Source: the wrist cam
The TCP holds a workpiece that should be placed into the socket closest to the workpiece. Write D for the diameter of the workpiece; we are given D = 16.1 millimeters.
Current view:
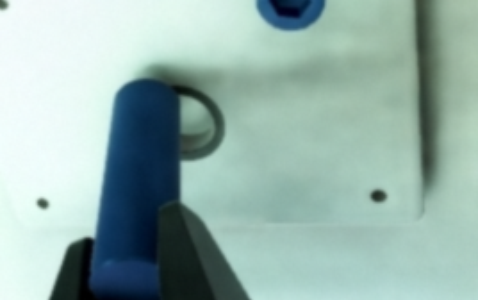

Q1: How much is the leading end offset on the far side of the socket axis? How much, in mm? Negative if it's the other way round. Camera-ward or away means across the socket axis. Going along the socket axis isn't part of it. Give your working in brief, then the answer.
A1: Leading end at (147, 103), socket at (180, 124)
Gap along the axis ≈ 4.7 mm
Pushed straight in, it lands at (151, 93)
Its miss has a component of 18.4 px to the near side
Scale that way ≈ 3.34 px/mm
Offset = 18.4 / 3.34 = 5.5 mm
Final answer: -5.5

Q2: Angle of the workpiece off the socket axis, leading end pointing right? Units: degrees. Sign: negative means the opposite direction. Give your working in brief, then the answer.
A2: Leading end at (147, 103)
30 mm back along its center line: (140, 201)
If it were straight, that would be at (112, 184)
The difference has a component of 32.3 px right
At about 5.05 px/mm, that's 32.3 / 5.05 = 6.4 mm
Its back end leans asin(6.4 / 30) = 12° that way, so its leading end points left
Final answer: -12

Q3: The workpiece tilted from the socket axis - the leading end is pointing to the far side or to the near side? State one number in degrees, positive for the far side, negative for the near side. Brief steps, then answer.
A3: If it were straight, the workpiece would be seen about 35° from end-on
It's seen about 40° from end-on
Its back end leans 40 - 35 = 5° to the far side, so its leading end points to the near side
Final answer: -5

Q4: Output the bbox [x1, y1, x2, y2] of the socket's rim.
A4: [146, 94, 214, 152]

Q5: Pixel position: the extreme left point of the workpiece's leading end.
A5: (114, 96)

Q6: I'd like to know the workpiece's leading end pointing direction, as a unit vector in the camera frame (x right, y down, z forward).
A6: [0.03, -0.57, 0.82]

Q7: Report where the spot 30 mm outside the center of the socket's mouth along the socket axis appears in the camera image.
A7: (154, 205)
